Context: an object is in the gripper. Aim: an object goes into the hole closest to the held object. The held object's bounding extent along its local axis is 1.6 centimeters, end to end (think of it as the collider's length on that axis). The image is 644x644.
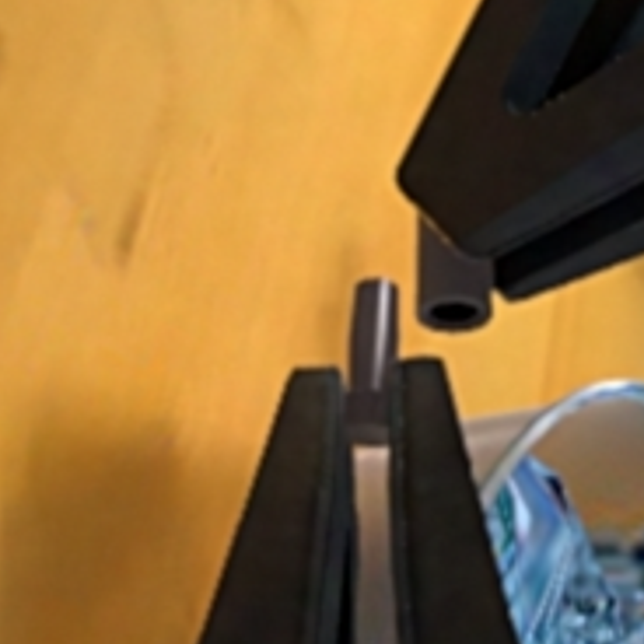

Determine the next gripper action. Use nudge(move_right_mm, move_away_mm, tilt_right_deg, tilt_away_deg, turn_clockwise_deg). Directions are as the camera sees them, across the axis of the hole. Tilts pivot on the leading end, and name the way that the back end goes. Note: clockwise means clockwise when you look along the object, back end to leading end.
nudge(8.2, 10.6, 0, -4, 0)
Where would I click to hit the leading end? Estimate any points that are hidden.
[376, 288]
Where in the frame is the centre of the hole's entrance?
[454, 315]
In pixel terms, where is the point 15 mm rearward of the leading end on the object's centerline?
[369, 426]
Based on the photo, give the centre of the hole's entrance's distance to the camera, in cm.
13.5 cm
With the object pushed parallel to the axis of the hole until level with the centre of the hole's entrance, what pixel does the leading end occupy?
[378, 261]
